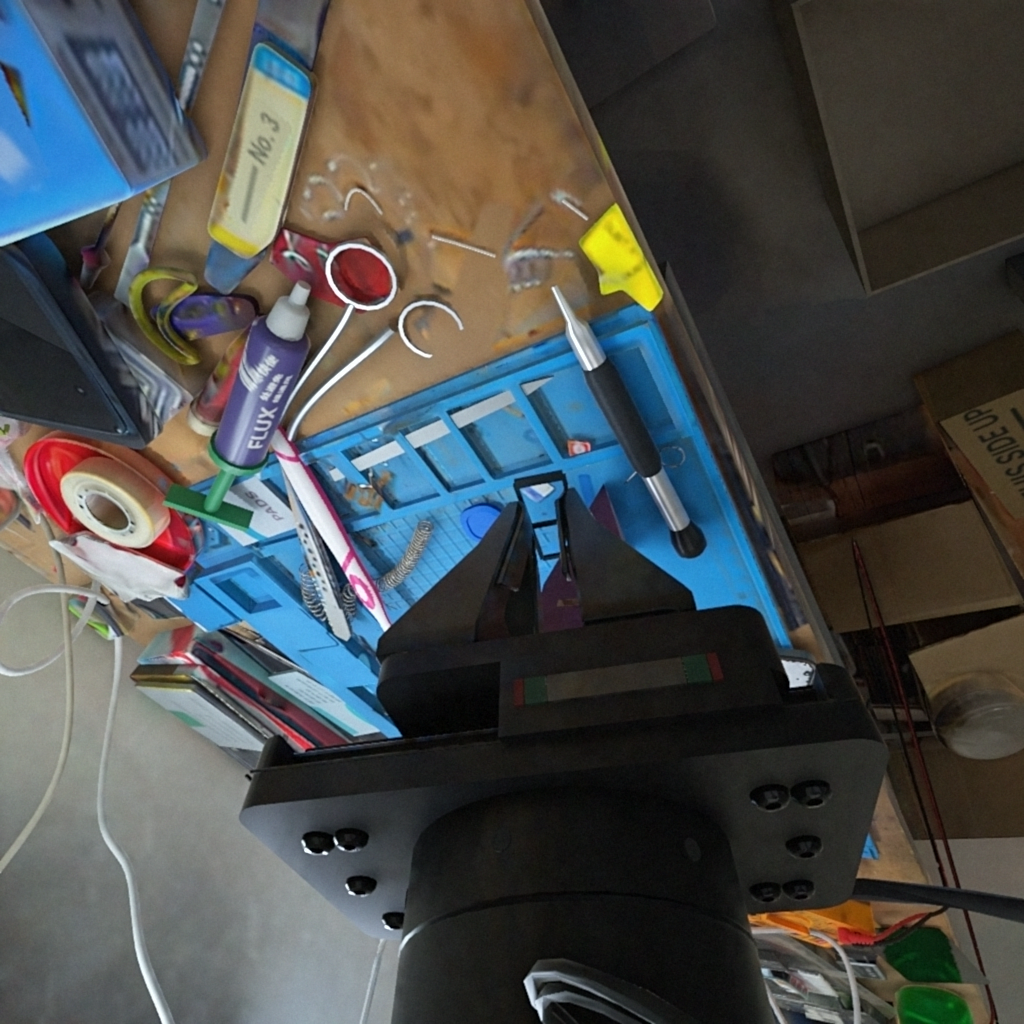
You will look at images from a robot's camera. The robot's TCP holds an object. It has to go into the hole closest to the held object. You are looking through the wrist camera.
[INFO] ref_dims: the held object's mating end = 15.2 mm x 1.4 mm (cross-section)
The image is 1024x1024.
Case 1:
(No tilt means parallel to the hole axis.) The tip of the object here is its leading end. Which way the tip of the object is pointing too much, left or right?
It points too much to the left.
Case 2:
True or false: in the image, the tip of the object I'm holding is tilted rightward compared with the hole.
False
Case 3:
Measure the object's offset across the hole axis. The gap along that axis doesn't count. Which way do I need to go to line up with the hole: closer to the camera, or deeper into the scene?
Deeper into the scene.
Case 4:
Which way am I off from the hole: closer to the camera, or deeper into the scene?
Closer to the camera.
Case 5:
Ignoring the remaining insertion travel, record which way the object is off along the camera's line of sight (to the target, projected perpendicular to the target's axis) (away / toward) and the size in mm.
Toward, 5 mm
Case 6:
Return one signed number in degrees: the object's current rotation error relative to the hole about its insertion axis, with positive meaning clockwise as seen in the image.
-12
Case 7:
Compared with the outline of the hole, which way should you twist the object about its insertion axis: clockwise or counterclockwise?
Twist it clockwise.
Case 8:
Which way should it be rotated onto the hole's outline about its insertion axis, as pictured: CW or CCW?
CW
